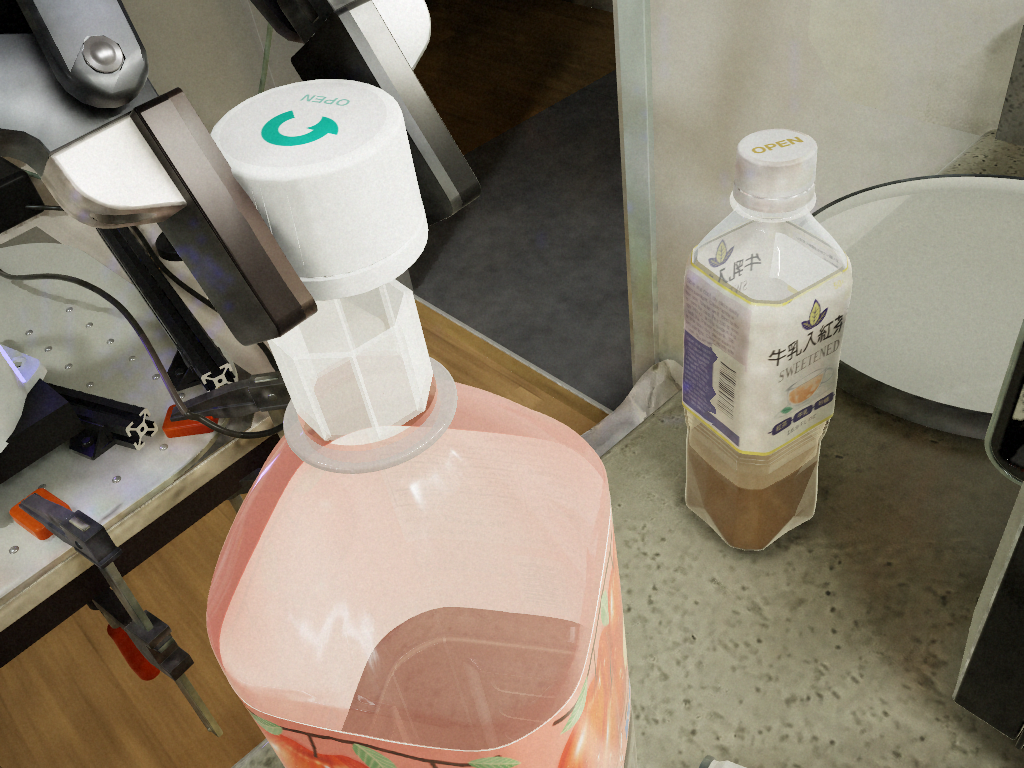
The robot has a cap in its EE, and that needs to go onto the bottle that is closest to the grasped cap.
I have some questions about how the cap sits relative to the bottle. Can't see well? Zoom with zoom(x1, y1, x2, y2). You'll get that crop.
zoom(160, 30, 550, 420)
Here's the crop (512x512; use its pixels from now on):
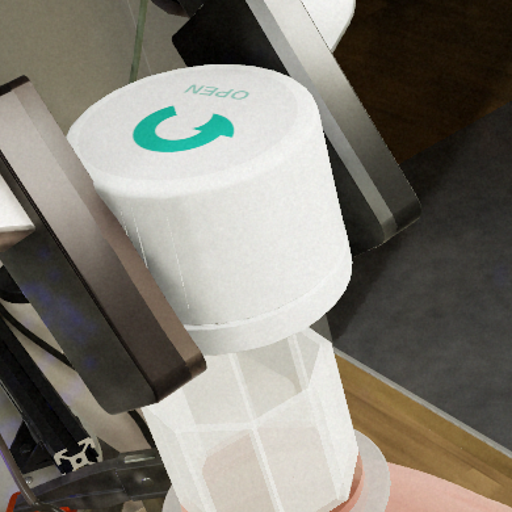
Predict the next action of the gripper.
Tilt the cap's top 3.8° away from the camera, pivoting on its lower end. Shift the cap 3.3 mm left and 6.1 mm towards the camera. Then guide it straight on.
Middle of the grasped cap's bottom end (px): (232, 279)
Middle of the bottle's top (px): (234, 370)
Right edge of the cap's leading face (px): (348, 249)
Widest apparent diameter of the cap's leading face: 243 px
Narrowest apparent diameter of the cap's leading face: 137 px
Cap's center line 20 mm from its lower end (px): (195, 144)
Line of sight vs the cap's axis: 55.5°
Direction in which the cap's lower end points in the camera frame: [0.09, 0.70, 0.71]
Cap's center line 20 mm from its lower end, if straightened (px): (190, 140)
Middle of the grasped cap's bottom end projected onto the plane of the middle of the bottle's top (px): (250, 338)
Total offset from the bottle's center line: 6.9 mm
